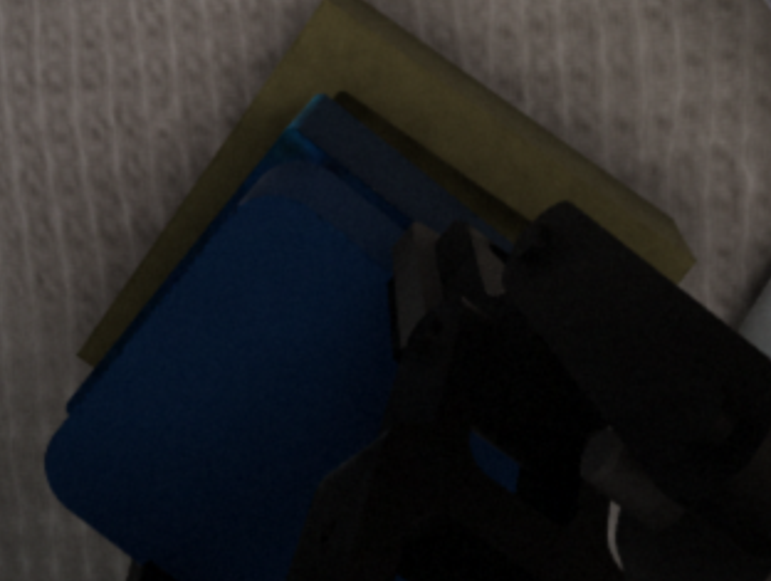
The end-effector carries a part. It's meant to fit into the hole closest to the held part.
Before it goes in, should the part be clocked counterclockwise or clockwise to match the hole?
counterclockwise
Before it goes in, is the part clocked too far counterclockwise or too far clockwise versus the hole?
clockwise
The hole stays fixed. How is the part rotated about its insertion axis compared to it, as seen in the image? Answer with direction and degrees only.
clockwise 3 degrees
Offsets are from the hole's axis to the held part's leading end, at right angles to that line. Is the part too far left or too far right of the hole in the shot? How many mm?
Left, 6 mm
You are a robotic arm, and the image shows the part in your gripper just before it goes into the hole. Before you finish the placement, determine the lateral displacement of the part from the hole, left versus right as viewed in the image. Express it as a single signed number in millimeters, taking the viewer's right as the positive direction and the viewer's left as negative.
-6 mm
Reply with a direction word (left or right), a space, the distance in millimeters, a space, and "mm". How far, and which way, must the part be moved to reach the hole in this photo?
right 6 mm
